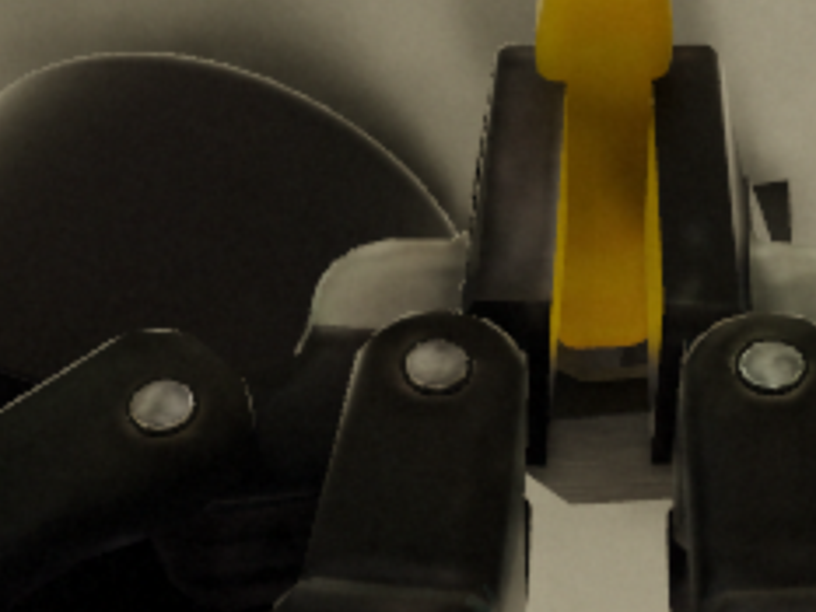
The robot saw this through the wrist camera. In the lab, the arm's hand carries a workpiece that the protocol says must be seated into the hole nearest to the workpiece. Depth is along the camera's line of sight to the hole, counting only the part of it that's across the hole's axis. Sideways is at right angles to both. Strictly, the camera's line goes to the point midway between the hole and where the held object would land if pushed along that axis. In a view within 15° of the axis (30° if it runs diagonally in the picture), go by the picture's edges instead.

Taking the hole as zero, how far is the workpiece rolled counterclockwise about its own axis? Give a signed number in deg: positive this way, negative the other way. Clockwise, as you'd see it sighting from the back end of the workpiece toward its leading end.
4
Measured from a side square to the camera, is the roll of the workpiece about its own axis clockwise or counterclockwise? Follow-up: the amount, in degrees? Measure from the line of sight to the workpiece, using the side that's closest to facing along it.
Counterclockwise, 2°
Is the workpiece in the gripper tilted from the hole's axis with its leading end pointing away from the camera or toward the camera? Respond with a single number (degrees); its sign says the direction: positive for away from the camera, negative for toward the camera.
-10
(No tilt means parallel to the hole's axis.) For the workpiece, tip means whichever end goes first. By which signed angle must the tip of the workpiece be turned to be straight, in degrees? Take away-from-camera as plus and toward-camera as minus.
+10°
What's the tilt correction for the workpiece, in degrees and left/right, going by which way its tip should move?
22° right
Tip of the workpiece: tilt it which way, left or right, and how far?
22° to the right
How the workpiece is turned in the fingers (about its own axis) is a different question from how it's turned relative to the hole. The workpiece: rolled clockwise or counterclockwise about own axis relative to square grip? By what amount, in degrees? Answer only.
Counterclockwise, 2°
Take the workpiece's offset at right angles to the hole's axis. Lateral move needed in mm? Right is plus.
3.1 mm
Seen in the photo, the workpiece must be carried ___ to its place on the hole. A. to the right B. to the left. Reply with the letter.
A
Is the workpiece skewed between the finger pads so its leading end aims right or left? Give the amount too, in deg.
0°
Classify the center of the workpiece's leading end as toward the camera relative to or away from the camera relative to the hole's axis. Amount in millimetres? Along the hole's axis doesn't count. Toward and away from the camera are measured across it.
Toward, 0.4 mm
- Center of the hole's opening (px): (624, 309)
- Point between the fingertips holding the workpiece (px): (602, 120)
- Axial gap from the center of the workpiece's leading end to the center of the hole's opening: 1.6 mm
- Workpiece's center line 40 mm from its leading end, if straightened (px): (490, 173)
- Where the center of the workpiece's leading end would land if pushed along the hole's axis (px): (604, 326)
